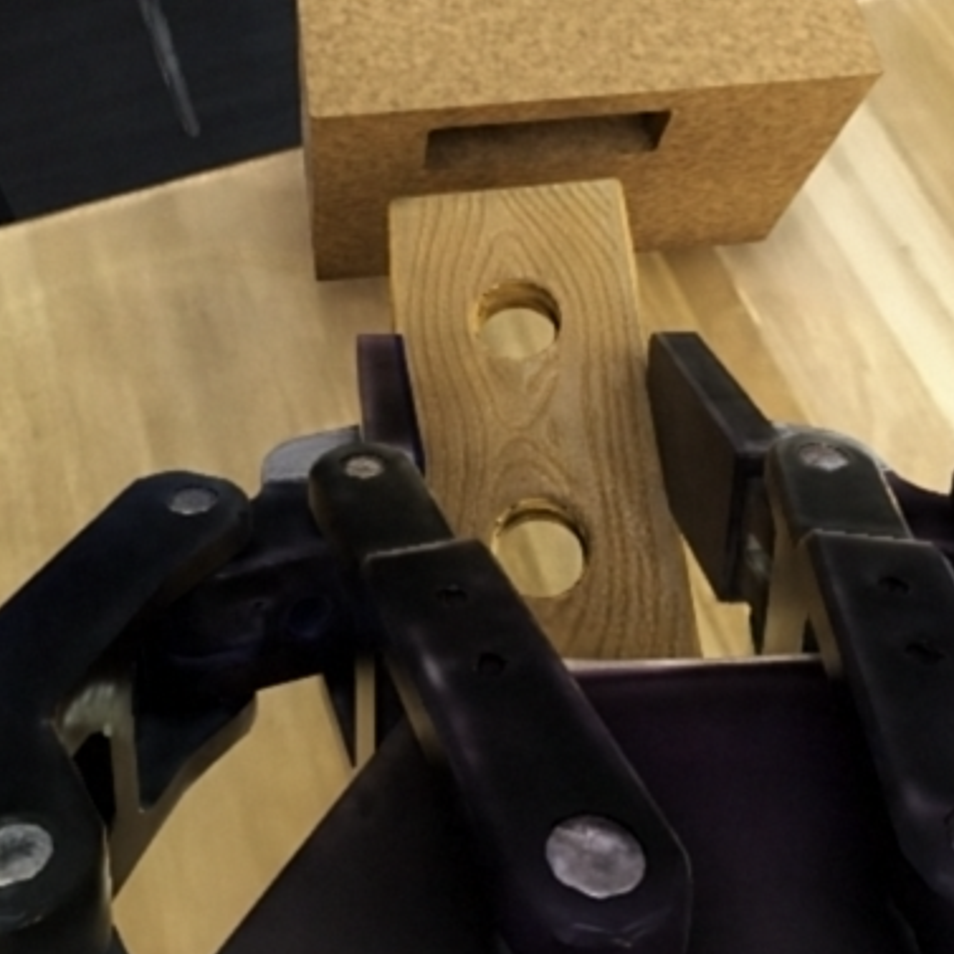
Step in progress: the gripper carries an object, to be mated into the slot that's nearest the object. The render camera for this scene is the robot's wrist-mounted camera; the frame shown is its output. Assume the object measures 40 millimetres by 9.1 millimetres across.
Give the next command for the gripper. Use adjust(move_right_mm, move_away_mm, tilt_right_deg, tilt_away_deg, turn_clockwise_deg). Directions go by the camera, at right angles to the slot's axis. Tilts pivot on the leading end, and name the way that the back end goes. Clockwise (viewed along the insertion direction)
adjust(9.6, 8.0, 4, 6, 9)
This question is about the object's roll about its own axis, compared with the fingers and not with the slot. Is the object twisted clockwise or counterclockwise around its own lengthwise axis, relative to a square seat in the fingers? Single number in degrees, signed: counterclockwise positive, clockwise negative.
9
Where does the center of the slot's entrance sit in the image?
(546, 140)
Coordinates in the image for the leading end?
(503, 199)
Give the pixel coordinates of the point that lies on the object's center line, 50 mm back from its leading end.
(531, 472)
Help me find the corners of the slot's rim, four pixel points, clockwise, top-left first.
(428, 128), (674, 109), (655, 151), (423, 171)
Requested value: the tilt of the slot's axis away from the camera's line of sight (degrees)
59 deg
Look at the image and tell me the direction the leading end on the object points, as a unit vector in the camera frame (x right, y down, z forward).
[-0.02, -0.83, 0.56]
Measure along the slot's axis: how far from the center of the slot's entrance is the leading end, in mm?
14.7 mm
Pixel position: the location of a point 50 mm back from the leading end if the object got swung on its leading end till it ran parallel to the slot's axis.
(559, 479)
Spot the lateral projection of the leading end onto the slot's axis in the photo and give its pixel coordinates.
(561, 208)
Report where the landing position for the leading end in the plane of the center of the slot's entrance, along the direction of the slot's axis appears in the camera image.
(489, 129)
